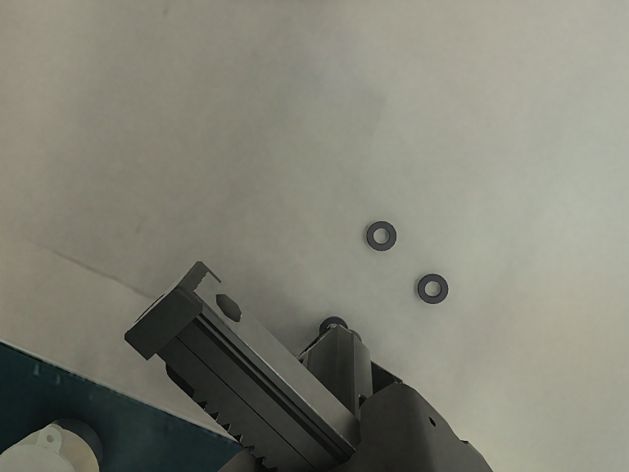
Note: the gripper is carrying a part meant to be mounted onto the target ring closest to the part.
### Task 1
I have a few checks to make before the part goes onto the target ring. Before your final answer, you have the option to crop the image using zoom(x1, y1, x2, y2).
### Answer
zoom(290, 270, 400, 380)
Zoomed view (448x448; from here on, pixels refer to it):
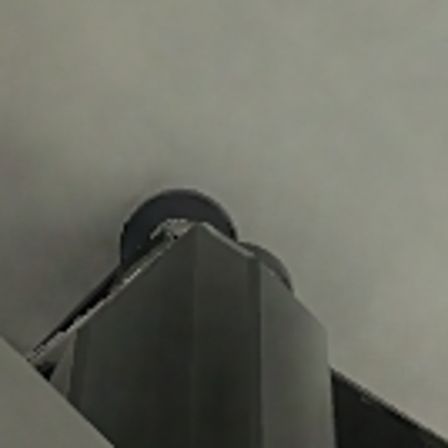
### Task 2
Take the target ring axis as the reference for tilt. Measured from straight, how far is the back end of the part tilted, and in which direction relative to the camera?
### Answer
11.3°, away from the camera
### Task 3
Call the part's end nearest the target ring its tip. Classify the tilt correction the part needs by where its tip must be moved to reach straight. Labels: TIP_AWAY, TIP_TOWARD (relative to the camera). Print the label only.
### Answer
TIP_AWAY
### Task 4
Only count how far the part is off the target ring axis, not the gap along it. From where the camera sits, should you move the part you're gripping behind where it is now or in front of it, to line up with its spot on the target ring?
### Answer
In front
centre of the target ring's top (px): [178, 252]
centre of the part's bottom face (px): [234, 293]
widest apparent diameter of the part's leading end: 121 px
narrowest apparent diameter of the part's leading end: 107 px
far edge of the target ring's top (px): [161, 307]
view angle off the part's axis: 28.6 degrees
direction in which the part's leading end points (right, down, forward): [0.07, -0.30, 0.95]
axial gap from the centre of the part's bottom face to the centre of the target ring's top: 1.2 mm
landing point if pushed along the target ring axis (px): [235, 289]
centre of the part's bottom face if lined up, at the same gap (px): [176, 256]
